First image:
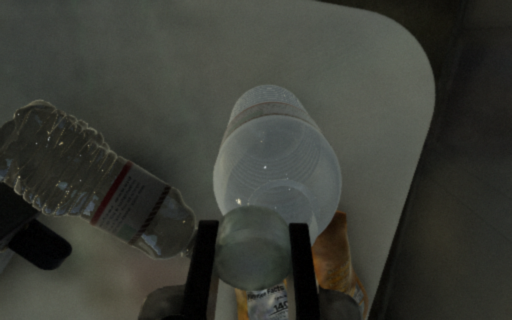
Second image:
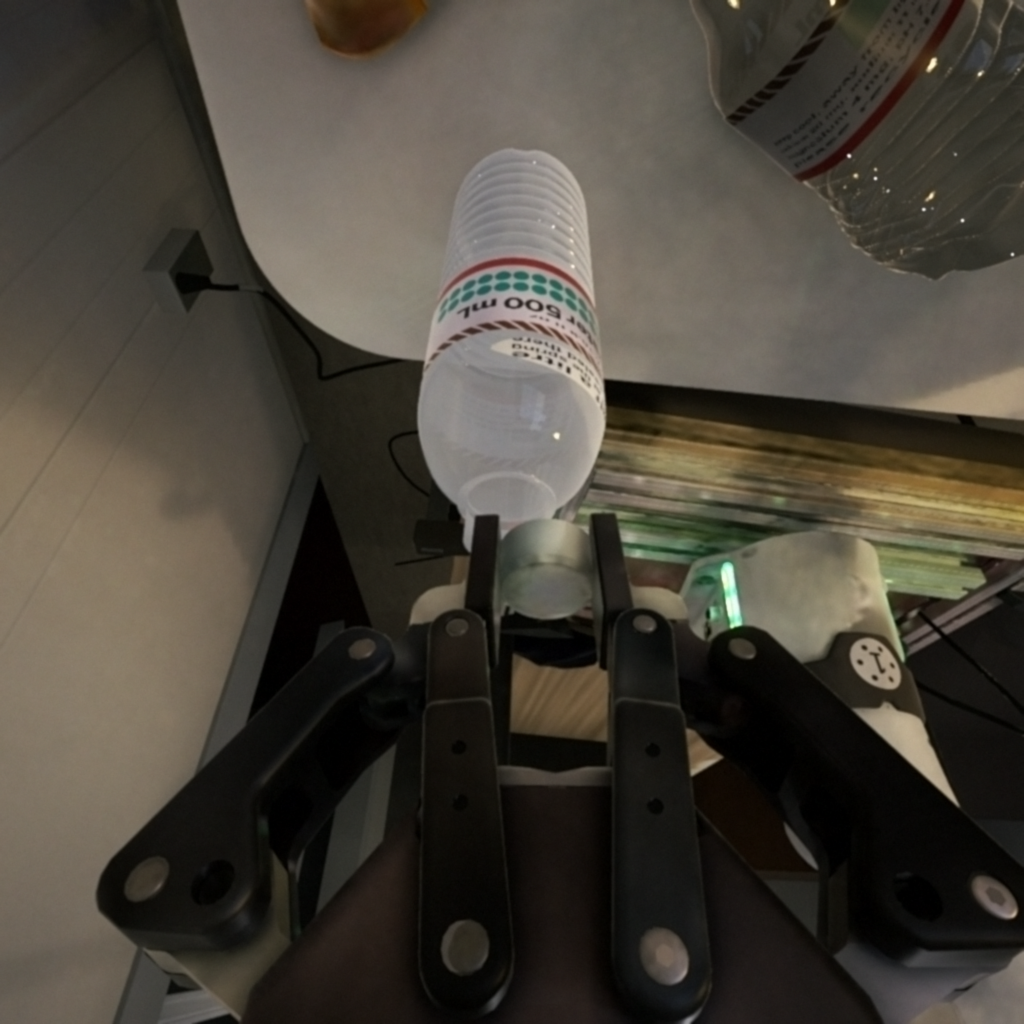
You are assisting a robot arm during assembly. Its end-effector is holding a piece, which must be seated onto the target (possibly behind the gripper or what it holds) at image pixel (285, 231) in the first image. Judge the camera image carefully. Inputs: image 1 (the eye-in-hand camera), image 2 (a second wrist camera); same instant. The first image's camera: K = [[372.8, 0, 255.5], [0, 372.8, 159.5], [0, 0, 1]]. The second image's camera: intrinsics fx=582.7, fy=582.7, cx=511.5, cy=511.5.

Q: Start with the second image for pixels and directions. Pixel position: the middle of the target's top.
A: [504, 542]
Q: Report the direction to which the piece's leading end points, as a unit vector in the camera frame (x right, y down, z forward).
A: [0.04, -0.70, 0.72]
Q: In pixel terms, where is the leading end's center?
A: [546, 552]
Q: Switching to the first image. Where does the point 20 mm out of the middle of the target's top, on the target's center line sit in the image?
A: [290, 262]
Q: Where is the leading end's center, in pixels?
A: [252, 236]
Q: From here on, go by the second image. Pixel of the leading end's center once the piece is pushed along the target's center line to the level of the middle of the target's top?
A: [546, 541]
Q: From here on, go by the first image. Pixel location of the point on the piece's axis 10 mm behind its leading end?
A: [252, 255]
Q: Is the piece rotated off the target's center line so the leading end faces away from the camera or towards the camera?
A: towards
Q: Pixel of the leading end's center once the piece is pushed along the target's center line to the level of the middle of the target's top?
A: [252, 231]
